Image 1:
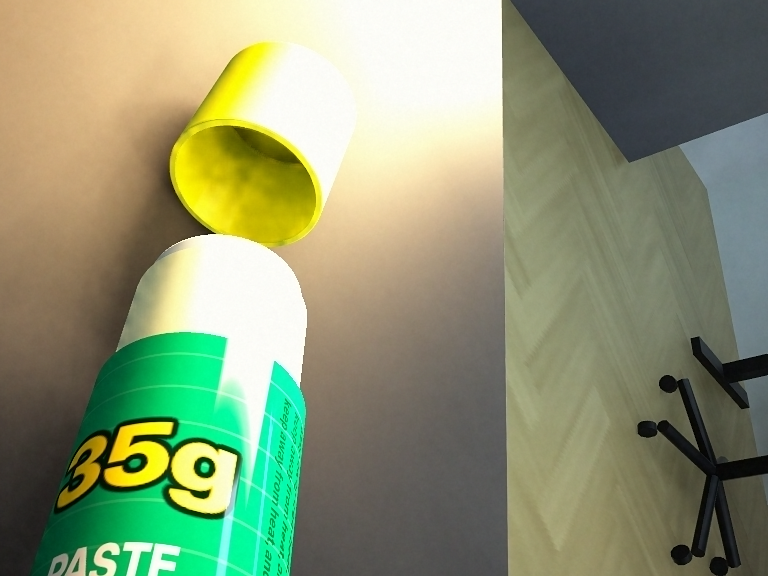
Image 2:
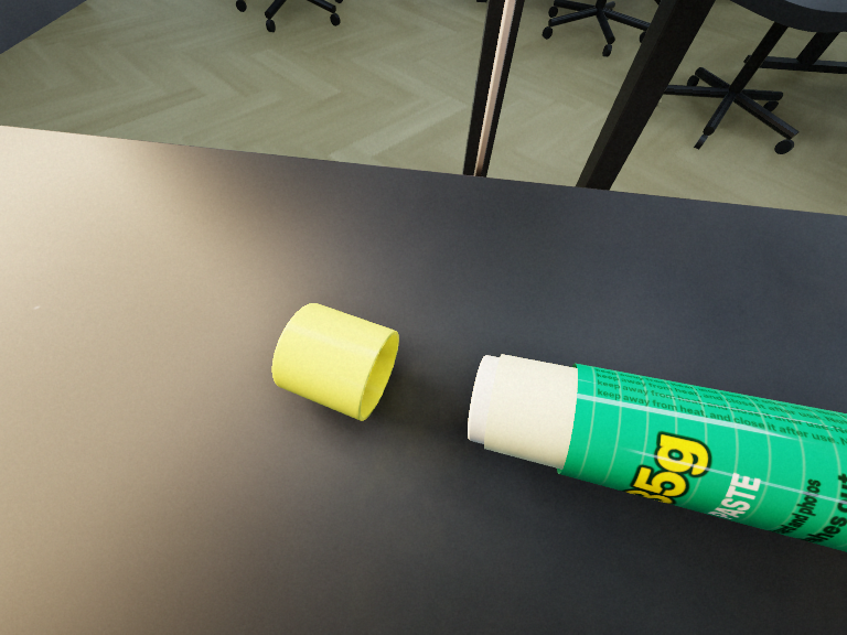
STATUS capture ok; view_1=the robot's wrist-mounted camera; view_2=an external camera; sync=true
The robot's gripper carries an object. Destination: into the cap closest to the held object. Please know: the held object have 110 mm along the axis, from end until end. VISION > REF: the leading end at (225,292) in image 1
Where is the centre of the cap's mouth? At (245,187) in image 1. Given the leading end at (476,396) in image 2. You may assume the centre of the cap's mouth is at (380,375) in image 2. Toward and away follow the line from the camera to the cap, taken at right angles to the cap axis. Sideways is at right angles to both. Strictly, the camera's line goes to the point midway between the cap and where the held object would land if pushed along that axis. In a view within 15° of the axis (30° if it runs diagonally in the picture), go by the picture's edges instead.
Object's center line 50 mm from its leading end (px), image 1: (166,566)
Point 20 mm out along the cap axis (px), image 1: (208,257)
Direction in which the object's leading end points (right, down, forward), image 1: [0.01, -0.66, 0.75]
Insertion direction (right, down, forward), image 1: [0.21, -0.68, 0.70]
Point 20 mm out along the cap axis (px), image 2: (439,397)
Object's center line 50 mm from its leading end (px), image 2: (672,441)
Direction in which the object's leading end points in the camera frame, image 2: [-0.94, -0.16, 0.29]
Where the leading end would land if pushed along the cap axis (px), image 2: (381,361)
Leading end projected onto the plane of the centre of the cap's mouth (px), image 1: (279,180)
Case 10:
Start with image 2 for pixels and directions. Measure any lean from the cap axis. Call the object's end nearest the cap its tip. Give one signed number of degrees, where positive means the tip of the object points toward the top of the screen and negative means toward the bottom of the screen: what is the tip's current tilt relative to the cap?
-7
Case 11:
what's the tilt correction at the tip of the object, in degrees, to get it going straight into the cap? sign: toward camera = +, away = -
+9°
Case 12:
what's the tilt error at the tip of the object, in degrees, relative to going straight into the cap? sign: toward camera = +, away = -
-9°
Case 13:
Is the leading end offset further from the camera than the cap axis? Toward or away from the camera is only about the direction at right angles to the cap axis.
No
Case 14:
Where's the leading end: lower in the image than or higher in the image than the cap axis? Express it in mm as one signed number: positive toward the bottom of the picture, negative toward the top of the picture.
-4.2
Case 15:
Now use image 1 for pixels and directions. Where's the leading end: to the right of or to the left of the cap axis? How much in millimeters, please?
Right, 5.1 mm
